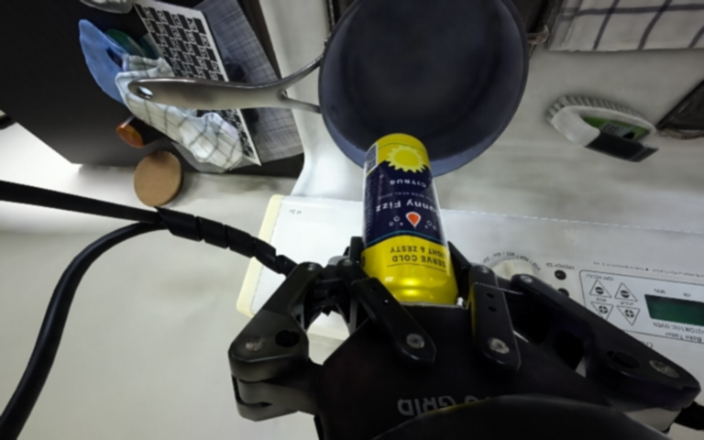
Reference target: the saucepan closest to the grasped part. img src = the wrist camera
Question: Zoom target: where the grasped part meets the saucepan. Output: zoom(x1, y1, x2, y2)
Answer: zoom(240, 0, 650, 410)
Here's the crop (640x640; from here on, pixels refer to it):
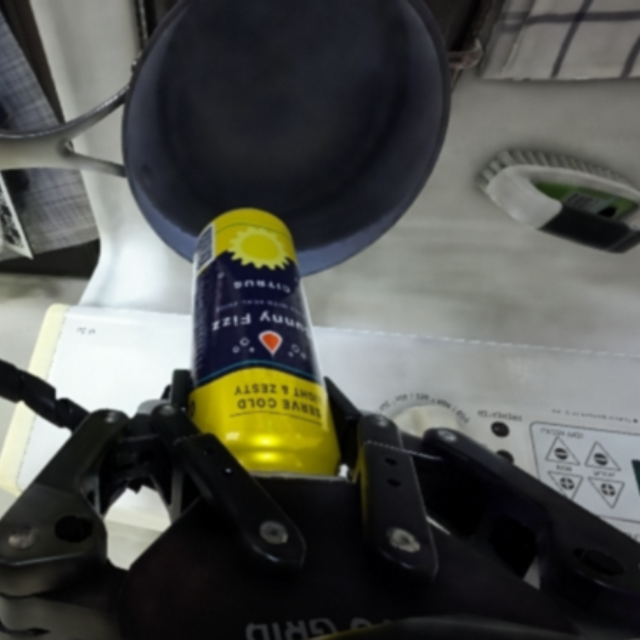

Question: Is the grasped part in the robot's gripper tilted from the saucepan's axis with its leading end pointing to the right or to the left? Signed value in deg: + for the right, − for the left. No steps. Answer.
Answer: -8

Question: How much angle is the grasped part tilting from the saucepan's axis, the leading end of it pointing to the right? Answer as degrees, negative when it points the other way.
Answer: -8

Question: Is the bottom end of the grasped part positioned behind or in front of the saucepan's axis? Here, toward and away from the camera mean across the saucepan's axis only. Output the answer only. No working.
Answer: Behind

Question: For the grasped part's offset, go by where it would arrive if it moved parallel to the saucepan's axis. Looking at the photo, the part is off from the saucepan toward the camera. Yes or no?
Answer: No

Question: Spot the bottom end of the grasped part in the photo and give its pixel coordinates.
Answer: (241,244)

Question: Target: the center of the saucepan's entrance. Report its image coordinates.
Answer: (265,169)

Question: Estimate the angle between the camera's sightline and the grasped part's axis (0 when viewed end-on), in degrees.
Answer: 37

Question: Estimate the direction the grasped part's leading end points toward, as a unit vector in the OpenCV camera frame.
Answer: [0.06, -0.80, 0.60]

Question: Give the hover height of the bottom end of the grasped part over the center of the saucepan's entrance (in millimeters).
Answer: 21

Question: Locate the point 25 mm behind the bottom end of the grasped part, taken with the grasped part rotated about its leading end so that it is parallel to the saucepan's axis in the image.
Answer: (237,271)

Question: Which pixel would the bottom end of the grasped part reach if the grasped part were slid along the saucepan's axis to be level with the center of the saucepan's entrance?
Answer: (244,224)
